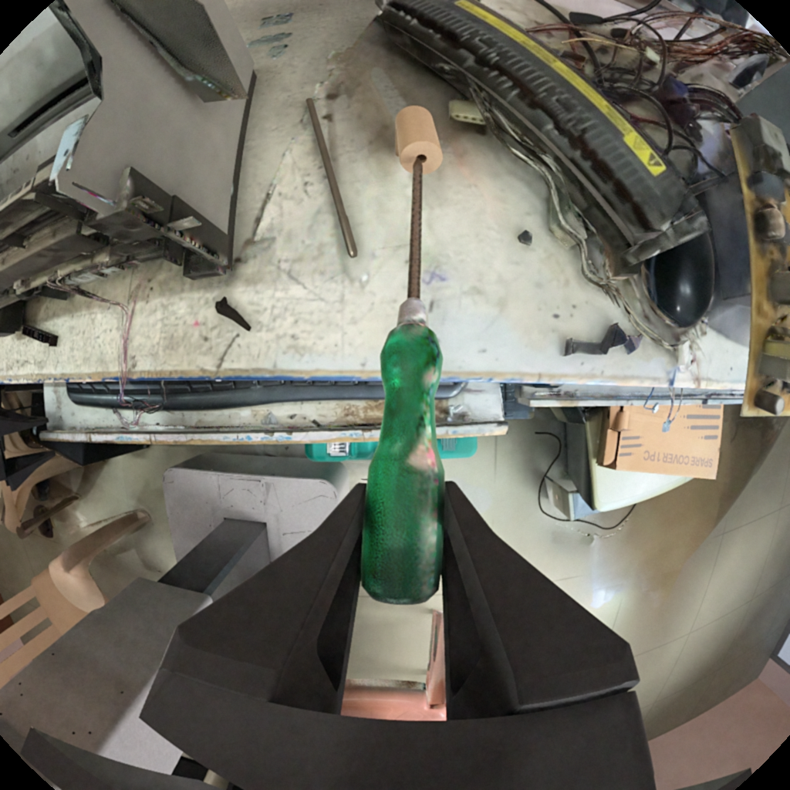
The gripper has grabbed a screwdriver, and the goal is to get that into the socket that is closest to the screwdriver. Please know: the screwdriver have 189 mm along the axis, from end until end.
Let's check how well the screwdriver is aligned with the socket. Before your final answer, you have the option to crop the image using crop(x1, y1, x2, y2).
crop(370, 120, 470, 220)
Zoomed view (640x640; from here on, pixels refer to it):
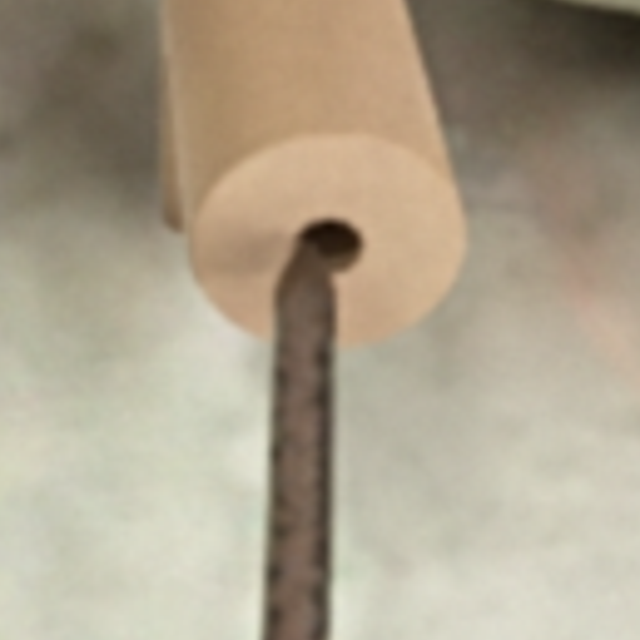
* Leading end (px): (306, 248)
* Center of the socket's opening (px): (327, 247)
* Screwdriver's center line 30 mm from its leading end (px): (301, 478)
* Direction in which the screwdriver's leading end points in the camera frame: [0.05, -0.95, 0.31]
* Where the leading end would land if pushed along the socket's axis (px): (305, 243)
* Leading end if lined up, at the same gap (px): (328, 253)
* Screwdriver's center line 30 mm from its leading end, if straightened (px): (344, 473)

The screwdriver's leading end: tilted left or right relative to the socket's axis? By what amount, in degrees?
Right, 5.8 degrees

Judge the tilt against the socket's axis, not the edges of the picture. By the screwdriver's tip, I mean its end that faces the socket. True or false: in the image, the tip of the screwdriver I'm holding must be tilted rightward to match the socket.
False
